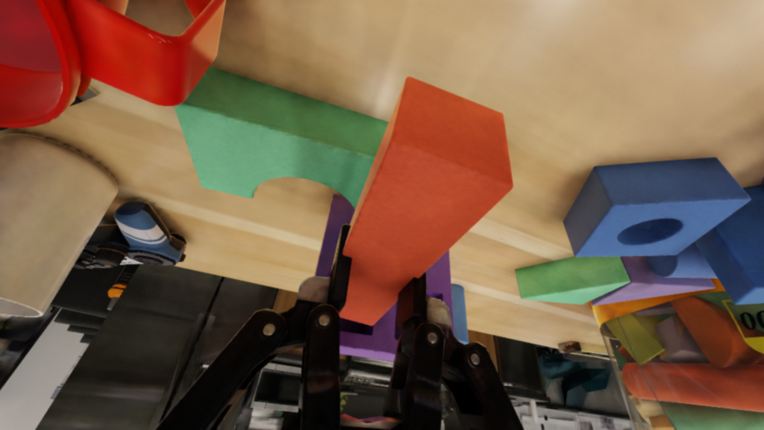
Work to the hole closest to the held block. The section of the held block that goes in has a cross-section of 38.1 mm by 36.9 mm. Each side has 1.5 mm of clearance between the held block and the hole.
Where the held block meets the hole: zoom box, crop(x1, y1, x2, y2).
crop(280, 160, 480, 360)
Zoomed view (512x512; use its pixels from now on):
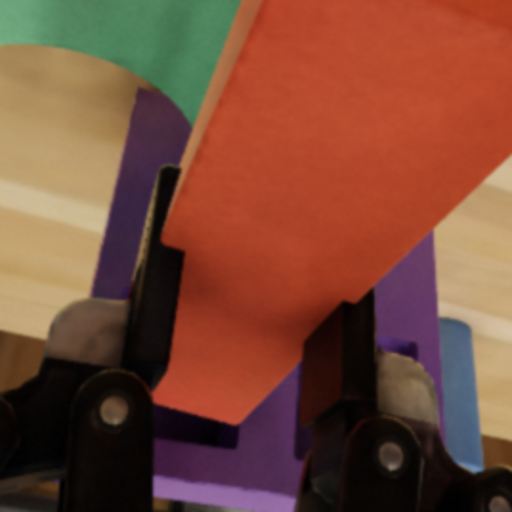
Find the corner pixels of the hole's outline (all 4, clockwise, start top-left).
(123, 284), (251, 309), (238, 451), (94, 428)
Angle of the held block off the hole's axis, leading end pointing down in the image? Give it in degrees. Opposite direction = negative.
+1.2
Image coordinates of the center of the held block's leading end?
(189, 341)
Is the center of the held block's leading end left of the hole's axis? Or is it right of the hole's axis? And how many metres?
0.000 m
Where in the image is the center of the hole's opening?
(178, 364)
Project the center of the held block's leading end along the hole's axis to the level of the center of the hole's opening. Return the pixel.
(180, 354)
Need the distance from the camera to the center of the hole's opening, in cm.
22.2 cm
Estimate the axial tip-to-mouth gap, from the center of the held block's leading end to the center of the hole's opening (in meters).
0.012
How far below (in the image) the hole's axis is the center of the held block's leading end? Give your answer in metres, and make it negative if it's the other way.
-0.003
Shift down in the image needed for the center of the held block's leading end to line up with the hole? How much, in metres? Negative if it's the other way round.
+0.003
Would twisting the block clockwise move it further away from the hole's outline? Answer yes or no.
Yes
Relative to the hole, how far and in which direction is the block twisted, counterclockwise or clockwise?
It's twisted 6.0° clockwise.
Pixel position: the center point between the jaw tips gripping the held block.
(259, 204)
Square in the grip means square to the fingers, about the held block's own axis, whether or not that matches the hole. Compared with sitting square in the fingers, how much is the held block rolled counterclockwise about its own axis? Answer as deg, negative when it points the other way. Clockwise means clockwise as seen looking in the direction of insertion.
-6.3
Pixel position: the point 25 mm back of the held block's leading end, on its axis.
(210, 308)
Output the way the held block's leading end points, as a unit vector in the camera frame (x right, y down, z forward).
[-0.29, 0.55, 0.79]
